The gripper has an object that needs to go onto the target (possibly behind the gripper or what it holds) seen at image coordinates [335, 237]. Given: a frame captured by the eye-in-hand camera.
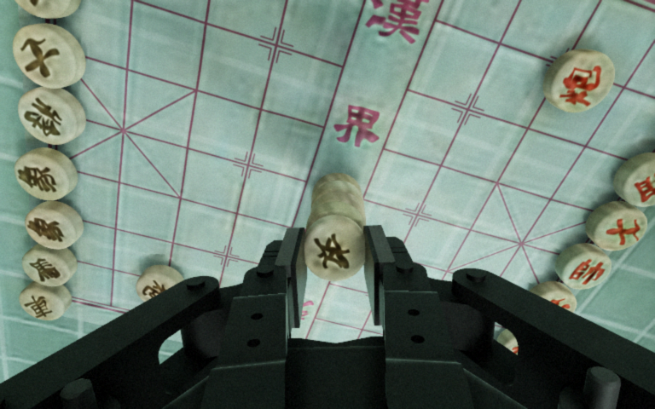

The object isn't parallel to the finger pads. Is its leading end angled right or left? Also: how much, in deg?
0°

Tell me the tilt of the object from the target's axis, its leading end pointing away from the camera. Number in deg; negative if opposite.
15
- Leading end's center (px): [334, 243]
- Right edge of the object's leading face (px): [365, 243]
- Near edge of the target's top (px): [335, 211]
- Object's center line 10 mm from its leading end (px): [334, 252]
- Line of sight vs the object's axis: 19°
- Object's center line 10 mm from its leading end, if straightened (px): [334, 258]
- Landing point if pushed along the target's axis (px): [334, 237]
